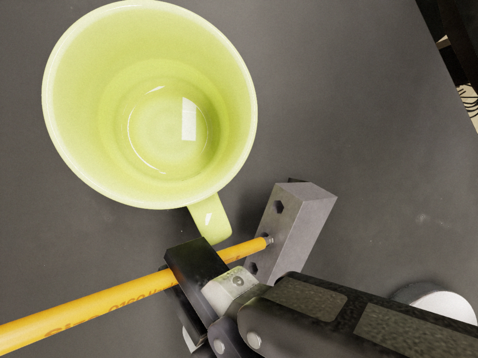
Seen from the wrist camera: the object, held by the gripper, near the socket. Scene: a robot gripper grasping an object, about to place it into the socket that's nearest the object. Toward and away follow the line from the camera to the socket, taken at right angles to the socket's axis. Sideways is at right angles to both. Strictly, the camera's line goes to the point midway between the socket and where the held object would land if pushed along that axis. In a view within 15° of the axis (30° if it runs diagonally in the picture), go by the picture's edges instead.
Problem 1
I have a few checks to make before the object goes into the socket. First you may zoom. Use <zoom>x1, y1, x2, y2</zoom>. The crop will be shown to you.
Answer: <zoom>220, 190, 320, 290</zoom>
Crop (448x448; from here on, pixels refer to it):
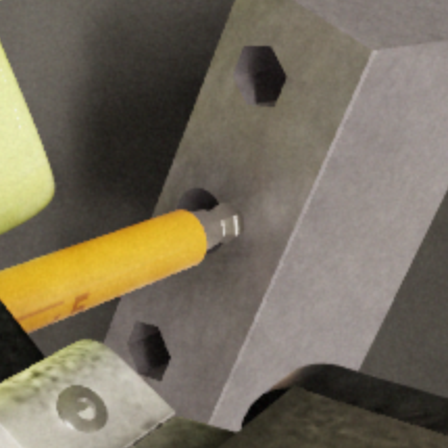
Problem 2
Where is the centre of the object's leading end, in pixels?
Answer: (234, 218)
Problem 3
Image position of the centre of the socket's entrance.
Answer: (200, 220)
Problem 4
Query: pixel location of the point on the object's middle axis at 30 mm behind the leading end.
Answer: (91, 273)
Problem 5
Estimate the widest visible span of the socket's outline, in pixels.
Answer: 68 px
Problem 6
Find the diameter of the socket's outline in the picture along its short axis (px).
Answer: 47 px
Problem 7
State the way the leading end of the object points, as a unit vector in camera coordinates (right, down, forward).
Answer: [0.72, -0.05, 0.70]
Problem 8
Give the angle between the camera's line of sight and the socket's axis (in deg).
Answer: 43°
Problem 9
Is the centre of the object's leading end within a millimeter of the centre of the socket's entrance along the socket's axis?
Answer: yes
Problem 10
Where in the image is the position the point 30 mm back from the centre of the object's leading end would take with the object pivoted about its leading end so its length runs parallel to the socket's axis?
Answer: (85, 261)
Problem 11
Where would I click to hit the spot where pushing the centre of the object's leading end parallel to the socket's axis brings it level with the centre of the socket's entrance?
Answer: (236, 218)
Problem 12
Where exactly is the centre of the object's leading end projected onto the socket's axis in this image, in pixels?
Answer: (198, 221)
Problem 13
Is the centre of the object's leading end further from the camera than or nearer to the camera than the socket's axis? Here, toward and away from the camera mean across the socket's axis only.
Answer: nearer
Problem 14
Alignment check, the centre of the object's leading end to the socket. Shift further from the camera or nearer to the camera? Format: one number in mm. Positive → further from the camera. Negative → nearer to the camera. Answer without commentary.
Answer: 7.2
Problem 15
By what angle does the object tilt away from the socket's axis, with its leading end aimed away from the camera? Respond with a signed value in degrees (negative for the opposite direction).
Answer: 1
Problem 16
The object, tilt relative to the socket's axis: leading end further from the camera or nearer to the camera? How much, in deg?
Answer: further, 1°
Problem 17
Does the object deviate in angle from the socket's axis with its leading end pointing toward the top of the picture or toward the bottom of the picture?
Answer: up
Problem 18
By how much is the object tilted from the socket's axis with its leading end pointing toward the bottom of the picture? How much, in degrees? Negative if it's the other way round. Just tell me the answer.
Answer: -3
